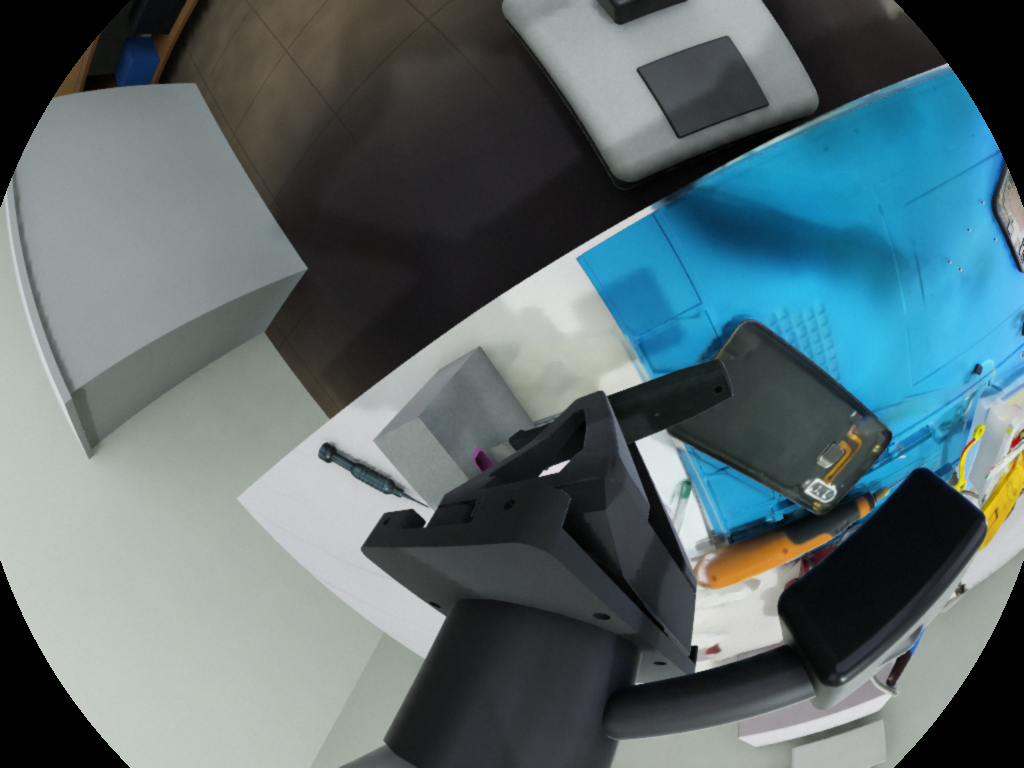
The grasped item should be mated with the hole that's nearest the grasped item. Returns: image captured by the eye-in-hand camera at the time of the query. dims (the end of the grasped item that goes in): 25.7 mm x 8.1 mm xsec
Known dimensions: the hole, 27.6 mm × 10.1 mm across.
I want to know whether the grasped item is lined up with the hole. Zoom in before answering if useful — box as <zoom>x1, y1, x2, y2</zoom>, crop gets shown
<zoom>450, 330, 730, 610</zoom>
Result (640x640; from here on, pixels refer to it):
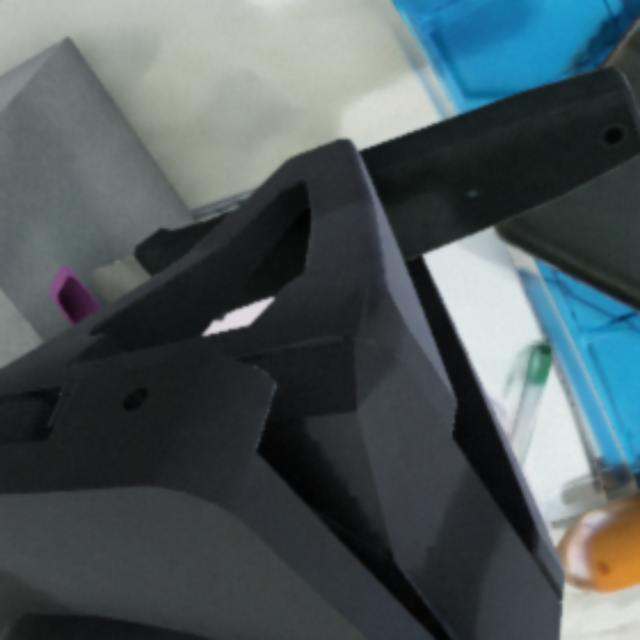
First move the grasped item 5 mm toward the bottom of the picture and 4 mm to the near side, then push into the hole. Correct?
Not yet. Roll the grasped item 10 degrees clockwise, as seen from its rear end. Then make that move, and push it straight in.
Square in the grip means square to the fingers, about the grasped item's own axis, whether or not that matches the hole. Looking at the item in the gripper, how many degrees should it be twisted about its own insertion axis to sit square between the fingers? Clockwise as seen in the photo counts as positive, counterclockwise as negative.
6°
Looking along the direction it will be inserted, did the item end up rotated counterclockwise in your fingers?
Yes
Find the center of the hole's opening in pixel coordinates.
[98, 329]
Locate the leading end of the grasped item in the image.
[110, 303]
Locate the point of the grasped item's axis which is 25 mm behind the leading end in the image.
[199, 273]
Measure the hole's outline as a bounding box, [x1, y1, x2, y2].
[54, 271, 137, 386]
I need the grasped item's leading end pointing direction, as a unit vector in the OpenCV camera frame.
[-0.79, 0.37, 0.49]
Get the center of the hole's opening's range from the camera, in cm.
19.5 cm
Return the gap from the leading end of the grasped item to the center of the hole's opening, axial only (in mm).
2
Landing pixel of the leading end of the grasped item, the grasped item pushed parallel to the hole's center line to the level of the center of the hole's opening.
[101, 306]
